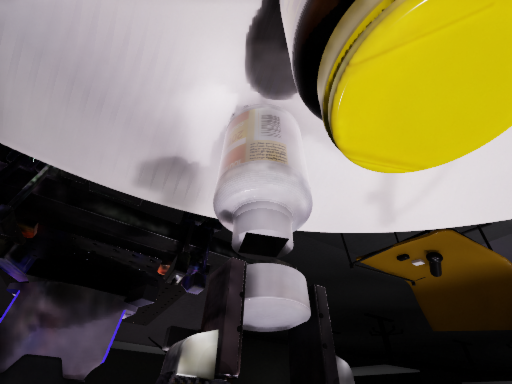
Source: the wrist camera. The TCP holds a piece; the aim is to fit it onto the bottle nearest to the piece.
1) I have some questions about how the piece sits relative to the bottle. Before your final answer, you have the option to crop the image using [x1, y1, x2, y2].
[180, 200, 330, 350]
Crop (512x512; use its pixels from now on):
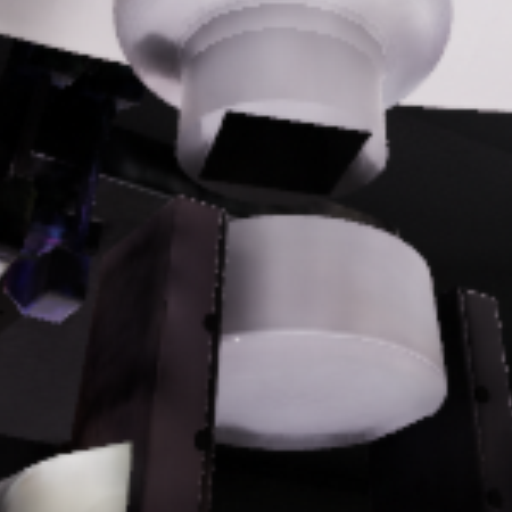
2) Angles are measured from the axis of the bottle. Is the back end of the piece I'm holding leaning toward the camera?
Yes.
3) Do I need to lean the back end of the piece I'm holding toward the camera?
No.
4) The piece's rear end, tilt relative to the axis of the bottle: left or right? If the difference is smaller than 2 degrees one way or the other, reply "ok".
ok
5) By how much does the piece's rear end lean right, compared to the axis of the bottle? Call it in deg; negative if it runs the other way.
1
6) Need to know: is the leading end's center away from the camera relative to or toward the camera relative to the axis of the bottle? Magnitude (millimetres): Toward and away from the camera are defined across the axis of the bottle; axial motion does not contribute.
7.0 mm away
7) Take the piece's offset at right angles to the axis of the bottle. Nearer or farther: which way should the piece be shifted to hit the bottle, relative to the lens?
Nearer
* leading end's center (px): (288,289)
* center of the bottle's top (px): (281,157)
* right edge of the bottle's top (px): (387,158)
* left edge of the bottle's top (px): (175,156)
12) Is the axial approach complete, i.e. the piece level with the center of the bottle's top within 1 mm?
no
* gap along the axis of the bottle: 16.5 mm
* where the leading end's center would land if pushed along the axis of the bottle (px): (288,180)
